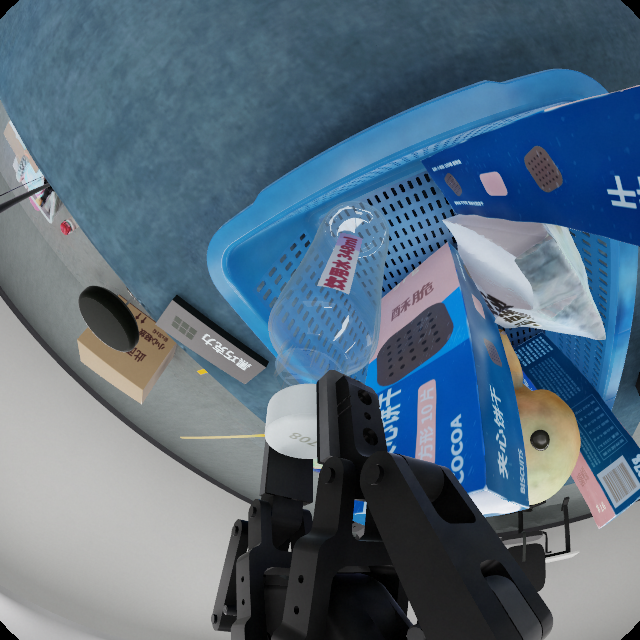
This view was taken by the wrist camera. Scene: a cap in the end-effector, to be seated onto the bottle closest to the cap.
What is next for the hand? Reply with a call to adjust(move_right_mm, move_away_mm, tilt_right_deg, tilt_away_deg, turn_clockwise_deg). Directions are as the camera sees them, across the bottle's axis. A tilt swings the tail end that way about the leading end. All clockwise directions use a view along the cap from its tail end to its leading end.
adjust(-4.8, 0.1, -13, 6, 0)

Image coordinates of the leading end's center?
[309, 408]

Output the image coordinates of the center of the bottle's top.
[305, 386]

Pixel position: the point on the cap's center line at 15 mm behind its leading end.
[309, 438]

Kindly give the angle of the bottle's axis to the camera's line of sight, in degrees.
56.1 degrees

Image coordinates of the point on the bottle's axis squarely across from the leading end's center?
[298, 404]

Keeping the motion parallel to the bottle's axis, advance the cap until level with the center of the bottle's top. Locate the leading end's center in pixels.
[315, 389]

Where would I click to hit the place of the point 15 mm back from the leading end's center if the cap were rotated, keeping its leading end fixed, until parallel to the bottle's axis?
[300, 438]
